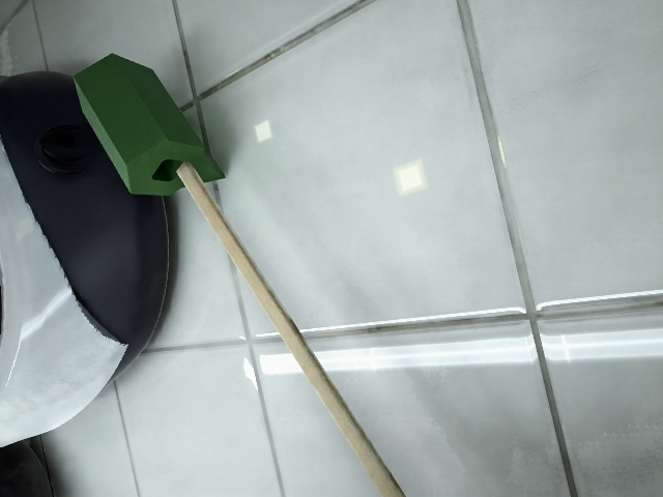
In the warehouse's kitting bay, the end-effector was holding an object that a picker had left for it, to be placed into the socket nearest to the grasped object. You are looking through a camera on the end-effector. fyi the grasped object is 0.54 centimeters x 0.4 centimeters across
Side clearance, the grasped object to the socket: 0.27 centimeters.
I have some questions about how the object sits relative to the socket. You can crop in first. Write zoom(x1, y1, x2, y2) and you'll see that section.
zoom(120, 100, 250, 230)
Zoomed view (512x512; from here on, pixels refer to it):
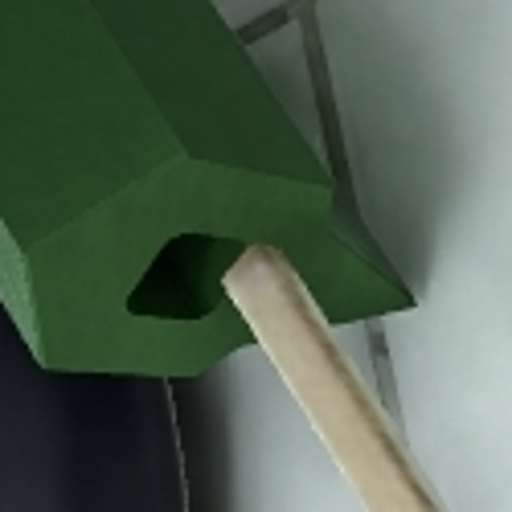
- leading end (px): x=252, y=267
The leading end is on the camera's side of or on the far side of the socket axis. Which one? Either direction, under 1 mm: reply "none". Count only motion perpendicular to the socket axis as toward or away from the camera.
camera's side
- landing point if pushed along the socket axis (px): x=229, y=231
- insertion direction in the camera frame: [-0.57, -0.79, 0.21]
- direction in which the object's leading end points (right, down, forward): [-0.57, -0.79, 0.21]
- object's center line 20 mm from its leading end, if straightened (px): x=362, y=438
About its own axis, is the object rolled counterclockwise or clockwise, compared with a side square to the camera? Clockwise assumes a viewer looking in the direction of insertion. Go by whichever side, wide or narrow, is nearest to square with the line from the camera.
counterclockwise
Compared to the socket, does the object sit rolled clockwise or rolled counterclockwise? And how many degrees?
clockwise, 6°
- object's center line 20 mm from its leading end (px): x=362, y=438
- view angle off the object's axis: 55°
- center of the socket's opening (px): x=191, y=278
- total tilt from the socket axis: 0°
